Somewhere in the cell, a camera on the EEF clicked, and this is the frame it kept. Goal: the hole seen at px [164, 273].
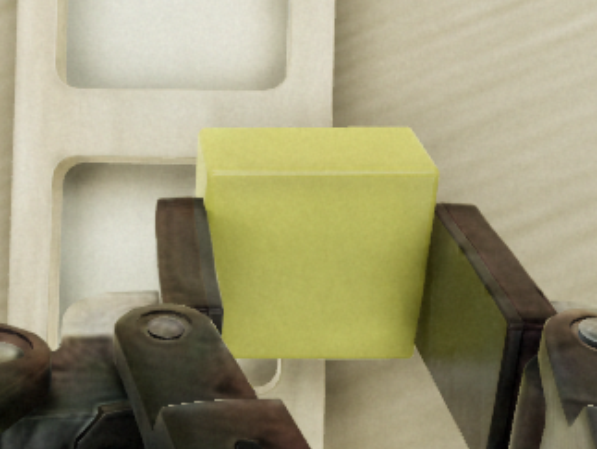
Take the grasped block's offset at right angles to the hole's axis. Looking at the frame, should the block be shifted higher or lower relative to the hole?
Lower
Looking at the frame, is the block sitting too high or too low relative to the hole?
Too high
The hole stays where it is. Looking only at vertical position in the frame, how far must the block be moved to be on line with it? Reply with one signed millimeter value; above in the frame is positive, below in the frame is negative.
-8.5 mm
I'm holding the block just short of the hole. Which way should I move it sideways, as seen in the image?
Left.
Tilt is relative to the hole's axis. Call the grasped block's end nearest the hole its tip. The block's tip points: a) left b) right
a
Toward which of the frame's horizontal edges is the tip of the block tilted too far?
Toward the top edge
